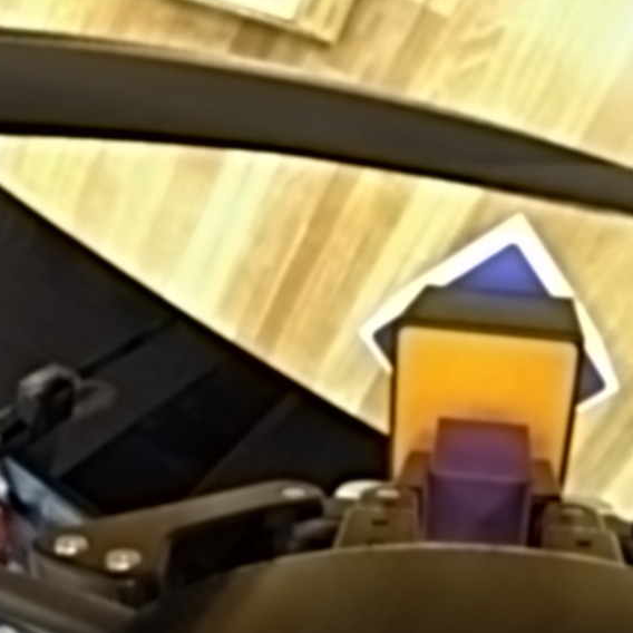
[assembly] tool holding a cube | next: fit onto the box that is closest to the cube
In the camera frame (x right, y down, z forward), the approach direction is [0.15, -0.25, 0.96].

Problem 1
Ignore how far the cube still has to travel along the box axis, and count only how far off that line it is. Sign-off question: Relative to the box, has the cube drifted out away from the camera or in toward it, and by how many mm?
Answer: Out away from the camera, 8.9 mm
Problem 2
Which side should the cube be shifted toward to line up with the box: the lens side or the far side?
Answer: the lens side
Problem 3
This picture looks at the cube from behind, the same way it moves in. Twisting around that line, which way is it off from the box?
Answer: Clockwise.
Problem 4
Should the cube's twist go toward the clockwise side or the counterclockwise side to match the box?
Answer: counterclockwise
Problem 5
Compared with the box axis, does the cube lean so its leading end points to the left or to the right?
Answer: left
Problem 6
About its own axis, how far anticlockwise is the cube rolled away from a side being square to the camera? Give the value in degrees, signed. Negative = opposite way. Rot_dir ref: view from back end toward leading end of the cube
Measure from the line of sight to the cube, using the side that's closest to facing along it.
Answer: -4.3
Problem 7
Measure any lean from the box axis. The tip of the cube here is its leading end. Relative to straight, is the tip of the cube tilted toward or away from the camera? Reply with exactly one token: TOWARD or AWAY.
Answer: TOWARD
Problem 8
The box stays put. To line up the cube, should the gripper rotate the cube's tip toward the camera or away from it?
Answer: Rotate the tip 9.2° away from the camera.
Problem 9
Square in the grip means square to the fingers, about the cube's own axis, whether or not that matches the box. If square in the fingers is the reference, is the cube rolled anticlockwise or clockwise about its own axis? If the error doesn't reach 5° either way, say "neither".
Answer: neither
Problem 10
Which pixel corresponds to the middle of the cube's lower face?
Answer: (479, 455)
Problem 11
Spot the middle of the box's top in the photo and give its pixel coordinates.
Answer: (480, 418)
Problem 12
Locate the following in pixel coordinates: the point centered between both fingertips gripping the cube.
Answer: (476, 496)
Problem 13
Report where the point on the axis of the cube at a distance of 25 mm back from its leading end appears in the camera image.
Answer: (476, 515)
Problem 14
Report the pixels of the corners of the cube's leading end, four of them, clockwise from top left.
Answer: (437, 414), (530, 423), (517, 493), (431, 485)
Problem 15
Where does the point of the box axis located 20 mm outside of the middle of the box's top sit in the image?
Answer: (474, 448)
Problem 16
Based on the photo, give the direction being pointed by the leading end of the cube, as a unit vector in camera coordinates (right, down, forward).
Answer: [0.08, -0.42, 0.91]
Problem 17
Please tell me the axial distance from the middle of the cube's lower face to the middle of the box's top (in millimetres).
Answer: 5.9 mm
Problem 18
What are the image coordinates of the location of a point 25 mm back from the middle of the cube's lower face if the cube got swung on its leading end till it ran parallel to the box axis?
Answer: (470, 500)
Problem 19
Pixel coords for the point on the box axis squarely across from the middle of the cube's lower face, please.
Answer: (479, 426)
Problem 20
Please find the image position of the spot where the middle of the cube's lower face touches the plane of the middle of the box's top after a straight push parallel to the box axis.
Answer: (480, 446)
